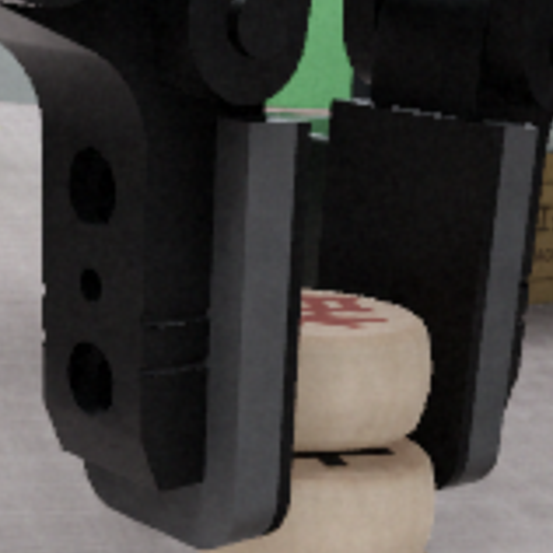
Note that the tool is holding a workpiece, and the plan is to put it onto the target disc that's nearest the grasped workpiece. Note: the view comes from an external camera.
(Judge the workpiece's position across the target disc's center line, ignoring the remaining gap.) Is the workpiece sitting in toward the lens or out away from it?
out
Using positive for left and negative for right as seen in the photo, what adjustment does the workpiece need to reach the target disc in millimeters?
-1.4 mm
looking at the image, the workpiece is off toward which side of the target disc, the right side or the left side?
the left side
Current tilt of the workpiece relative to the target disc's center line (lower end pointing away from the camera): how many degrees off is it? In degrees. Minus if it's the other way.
1
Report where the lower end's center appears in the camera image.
(301,418)
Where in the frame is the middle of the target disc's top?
(314,445)
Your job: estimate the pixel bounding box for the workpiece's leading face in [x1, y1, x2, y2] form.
[181, 386, 419, 455]
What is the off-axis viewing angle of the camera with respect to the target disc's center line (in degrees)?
74°
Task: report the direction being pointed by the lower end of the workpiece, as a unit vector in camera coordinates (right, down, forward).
[-0.09, 0.94, 0.34]
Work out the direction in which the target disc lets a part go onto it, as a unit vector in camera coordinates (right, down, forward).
[-0.08, 0.94, 0.32]
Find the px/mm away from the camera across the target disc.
2.9
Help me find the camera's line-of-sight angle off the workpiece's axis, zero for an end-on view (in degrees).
74°
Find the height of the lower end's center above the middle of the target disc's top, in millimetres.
2.1 mm
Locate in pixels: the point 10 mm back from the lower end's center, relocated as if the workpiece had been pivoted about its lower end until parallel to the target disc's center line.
(306,318)
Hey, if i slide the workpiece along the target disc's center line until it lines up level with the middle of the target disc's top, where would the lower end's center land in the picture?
(300,438)
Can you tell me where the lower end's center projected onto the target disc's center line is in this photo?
(315,424)
